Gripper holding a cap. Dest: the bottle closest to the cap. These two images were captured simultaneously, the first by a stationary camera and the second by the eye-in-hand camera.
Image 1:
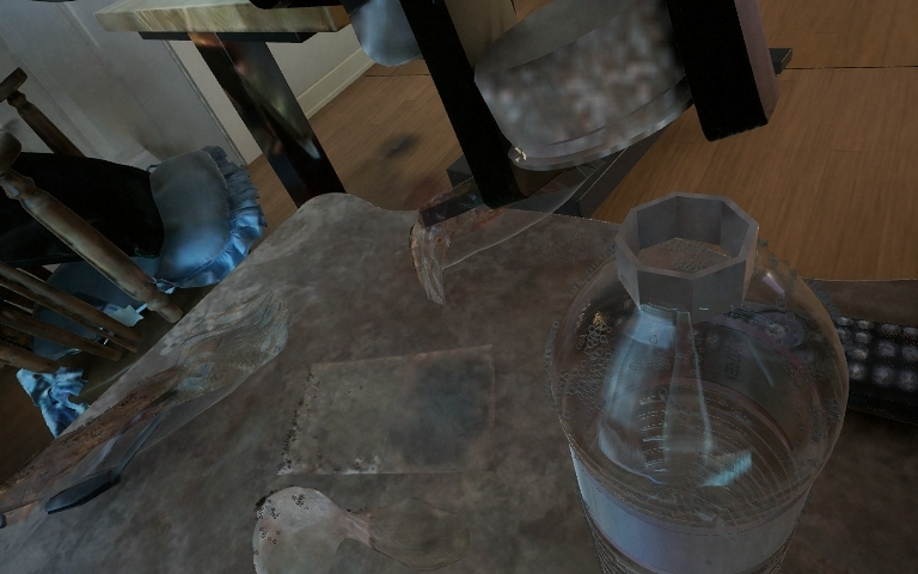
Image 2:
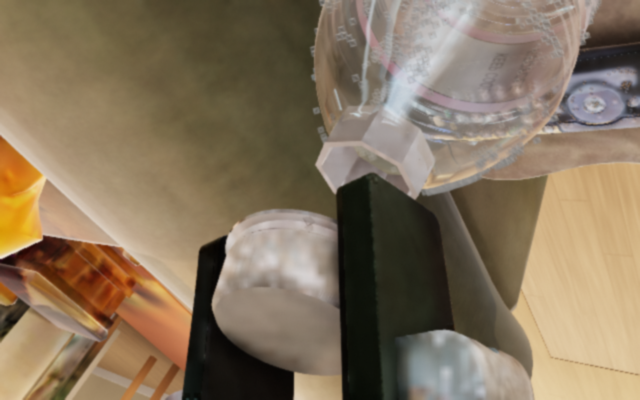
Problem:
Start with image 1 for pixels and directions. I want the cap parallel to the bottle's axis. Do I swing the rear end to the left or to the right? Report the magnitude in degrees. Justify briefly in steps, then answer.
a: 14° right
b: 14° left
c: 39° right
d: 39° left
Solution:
Leading end at (603, 110)
10 mm back along its center line: (578, 45)
If it were straight, that would be at (595, 42)
The difference has a component of 18.6 px to the left
At about 7.68 px/mm, that's 18.6 / 7.68 = 2.4 mm
Its rear end leans asin(2.4 / 10) = 14° that way, so its leading end points to the right
Answer: a
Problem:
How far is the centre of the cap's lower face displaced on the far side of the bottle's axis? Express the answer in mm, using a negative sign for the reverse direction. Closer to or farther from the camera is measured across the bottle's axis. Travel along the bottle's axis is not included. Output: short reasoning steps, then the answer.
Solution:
Image 1: leading end at (603, 110), bottle at (683, 232)
Image 2: leading end at (308, 265), bottle at (365, 179)
Let g be the gap along the axis, d the offset away from image 1's camera, and s the offset to the right in image 1
s ≈ -11.3 mm
In image 1 it looks 18.2 mm out along the axis: 0.75 g + 0.66 d + 0.05 s = 18.2
In image 2 it looks -1.2 mm across the axis (right is positive): 0.9 d - 0.43 s = -1.2
Solving: g = 30.9 mm, d = -6.7 mm
Answer: -6.7
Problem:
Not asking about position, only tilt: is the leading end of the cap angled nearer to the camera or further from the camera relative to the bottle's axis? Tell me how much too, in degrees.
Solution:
nearer, 5°
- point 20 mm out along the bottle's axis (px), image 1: (683, 138)
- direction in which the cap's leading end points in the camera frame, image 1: [0.48, 0.72, 0.51]
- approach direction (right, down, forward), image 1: [0.28, 0.69, 0.67]
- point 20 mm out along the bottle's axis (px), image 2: (325, 250)
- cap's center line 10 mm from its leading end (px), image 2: (293, 313)
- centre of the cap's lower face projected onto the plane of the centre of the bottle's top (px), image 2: (378, 145)
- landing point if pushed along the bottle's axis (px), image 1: (619, 261)
